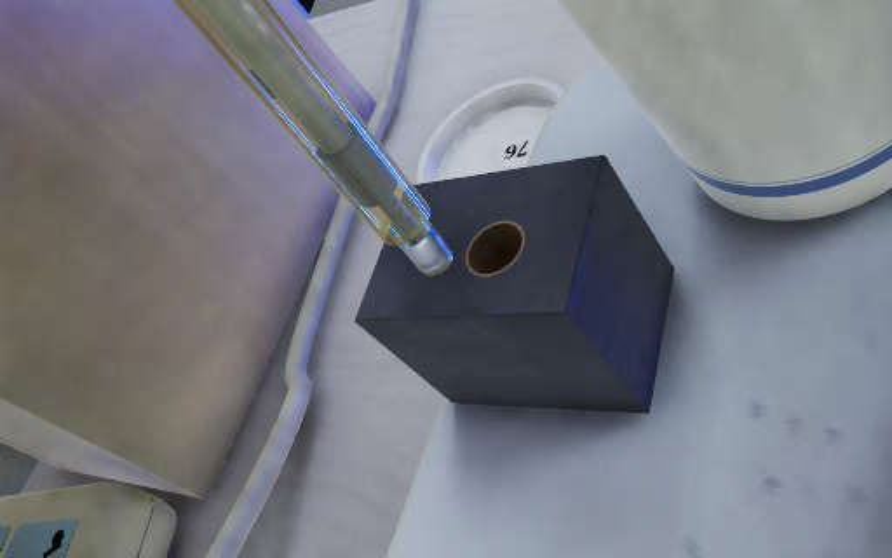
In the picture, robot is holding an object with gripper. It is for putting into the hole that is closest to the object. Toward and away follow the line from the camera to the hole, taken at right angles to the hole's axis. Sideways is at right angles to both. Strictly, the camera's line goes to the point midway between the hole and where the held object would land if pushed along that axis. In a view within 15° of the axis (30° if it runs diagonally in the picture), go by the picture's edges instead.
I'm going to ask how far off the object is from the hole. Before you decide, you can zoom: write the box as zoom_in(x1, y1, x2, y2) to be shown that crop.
zoom_in(270, 110, 580, 420)
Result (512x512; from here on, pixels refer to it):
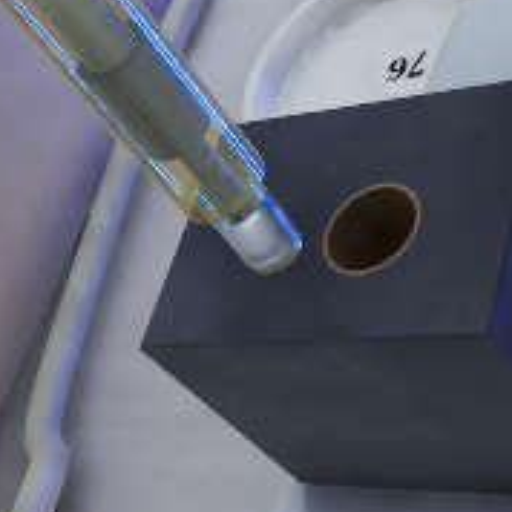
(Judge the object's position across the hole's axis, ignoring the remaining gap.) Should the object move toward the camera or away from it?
away
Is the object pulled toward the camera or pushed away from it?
pulled
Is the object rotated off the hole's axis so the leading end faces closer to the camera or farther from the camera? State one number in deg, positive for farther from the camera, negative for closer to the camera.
0
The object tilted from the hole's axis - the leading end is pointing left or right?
Left
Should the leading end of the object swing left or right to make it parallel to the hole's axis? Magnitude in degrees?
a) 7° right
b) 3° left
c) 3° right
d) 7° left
c
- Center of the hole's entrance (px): x=370, y=228
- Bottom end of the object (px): x=276, y=250
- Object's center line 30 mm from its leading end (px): x=113, y=54
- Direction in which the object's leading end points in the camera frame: [0.48, 0.57, 0.67]
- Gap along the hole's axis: 8.5 mm
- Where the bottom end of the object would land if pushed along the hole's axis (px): x=317, y=293
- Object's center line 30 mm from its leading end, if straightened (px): x=98, y=66
